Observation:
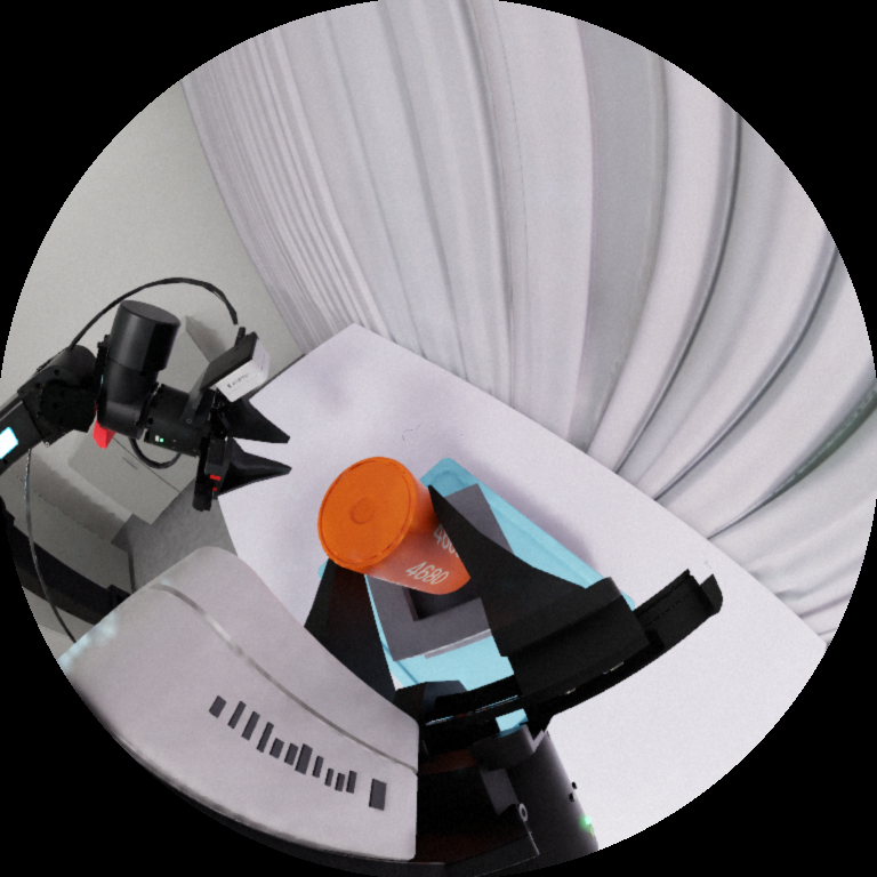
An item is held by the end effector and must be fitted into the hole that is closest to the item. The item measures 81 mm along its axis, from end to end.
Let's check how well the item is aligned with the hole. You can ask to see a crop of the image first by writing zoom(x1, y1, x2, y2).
zoom(350, 460, 580, 690)
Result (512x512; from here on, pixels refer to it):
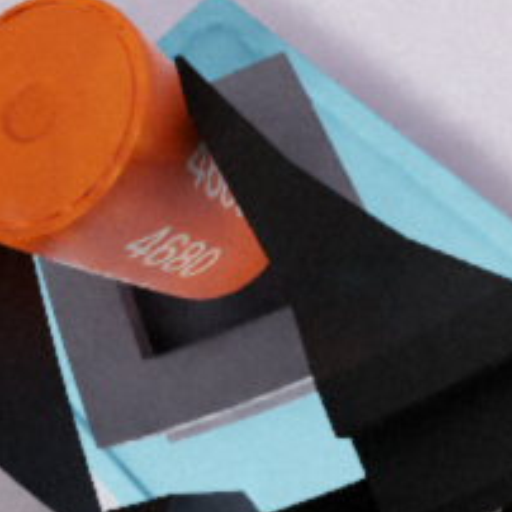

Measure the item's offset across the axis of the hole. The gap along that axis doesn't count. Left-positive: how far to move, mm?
2.3 mm

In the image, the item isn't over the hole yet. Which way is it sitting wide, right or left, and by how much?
Right, 2.3 mm

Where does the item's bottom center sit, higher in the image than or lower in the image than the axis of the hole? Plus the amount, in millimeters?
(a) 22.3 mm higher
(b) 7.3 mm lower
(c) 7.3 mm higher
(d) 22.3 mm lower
c

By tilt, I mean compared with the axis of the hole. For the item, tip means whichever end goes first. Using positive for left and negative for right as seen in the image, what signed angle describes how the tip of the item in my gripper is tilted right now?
-12°

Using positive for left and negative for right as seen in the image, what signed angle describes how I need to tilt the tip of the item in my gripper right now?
12°

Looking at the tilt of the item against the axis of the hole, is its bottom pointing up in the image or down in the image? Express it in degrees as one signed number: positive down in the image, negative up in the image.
-1

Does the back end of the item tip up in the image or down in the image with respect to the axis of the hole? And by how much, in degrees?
1° down

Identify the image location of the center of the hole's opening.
(198, 244)

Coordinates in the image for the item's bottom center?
(203, 214)

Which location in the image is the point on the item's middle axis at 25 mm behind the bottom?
(164, 192)

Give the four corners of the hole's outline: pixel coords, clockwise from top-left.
(87, 196), (248, 131), (321, 291), (142, 361)

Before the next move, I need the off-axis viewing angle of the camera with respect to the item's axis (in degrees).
25

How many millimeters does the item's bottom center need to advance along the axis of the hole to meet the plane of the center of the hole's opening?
Can't tell exactly from this far: roughly 1 to 21 mm. A closer look would settle it.

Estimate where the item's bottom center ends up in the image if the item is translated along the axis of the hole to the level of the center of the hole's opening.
(206, 218)

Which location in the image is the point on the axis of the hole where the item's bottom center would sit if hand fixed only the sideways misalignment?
(194, 240)
